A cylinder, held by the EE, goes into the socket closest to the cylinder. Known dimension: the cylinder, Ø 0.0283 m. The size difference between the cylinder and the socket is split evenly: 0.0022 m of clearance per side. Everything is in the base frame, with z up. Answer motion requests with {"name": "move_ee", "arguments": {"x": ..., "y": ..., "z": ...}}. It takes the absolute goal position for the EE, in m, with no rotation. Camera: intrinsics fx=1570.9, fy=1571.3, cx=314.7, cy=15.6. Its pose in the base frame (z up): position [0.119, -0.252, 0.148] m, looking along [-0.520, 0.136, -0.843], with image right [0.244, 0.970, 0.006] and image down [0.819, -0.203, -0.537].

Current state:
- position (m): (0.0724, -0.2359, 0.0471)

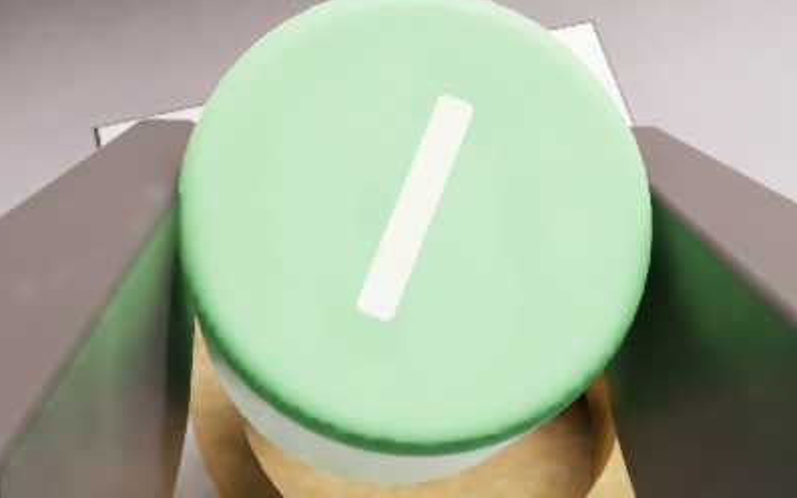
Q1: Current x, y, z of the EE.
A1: (0.0724, -0.2359, 0.0471)
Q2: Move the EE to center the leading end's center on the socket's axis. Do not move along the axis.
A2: {"name": "move_ee", "arguments": {"x": 0.0737, "y": -0.2318, "z": 0.0471}}
